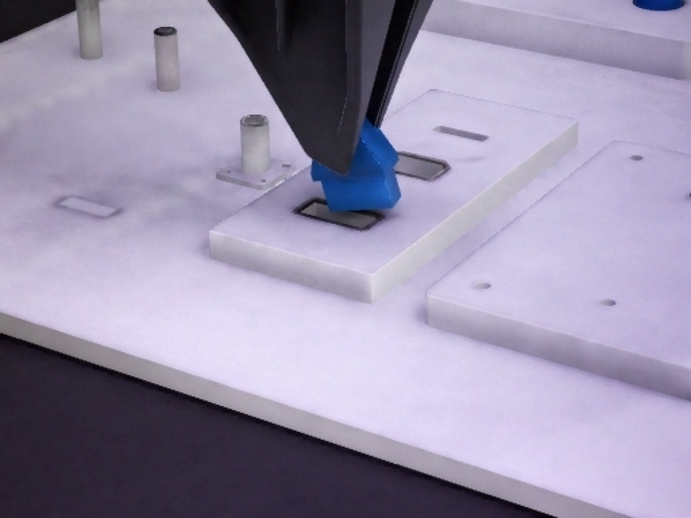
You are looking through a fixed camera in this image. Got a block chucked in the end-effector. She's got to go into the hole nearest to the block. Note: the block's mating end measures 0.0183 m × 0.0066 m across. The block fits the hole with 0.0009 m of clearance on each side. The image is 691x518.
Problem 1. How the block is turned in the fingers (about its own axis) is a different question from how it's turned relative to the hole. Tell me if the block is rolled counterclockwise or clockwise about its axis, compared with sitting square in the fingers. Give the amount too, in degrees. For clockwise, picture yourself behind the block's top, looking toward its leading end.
counterclockwise, 9 degrees
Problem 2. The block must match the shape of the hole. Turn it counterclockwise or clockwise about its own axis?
clockwise
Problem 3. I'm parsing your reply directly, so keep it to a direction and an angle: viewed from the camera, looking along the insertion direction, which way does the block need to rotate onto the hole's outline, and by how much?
clockwise 9°
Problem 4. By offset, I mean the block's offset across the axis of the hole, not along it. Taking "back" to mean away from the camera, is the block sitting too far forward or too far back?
too far forward
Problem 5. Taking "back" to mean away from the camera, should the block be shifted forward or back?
back
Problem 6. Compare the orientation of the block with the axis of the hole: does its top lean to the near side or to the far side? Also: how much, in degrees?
near side, 1 degree
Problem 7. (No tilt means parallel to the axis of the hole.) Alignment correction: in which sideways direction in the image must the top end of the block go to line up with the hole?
Right
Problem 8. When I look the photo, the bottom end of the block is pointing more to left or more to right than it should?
right
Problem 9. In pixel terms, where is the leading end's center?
x=365, y=203
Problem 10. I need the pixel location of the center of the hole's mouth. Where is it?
x=338, y=213
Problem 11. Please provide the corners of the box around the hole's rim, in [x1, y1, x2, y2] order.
[296, 199, 379, 228]
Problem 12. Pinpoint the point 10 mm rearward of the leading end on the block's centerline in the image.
x=355, y=170
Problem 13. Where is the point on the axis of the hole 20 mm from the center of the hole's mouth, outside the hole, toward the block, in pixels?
x=336, y=143
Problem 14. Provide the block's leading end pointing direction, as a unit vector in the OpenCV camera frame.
[0.26, 0.86, 0.44]
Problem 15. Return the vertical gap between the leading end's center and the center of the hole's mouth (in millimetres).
3.4 mm
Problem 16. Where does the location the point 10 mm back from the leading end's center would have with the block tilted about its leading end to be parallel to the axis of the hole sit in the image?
x=365, y=168
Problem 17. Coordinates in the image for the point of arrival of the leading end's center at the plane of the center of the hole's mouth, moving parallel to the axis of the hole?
x=365, y=215
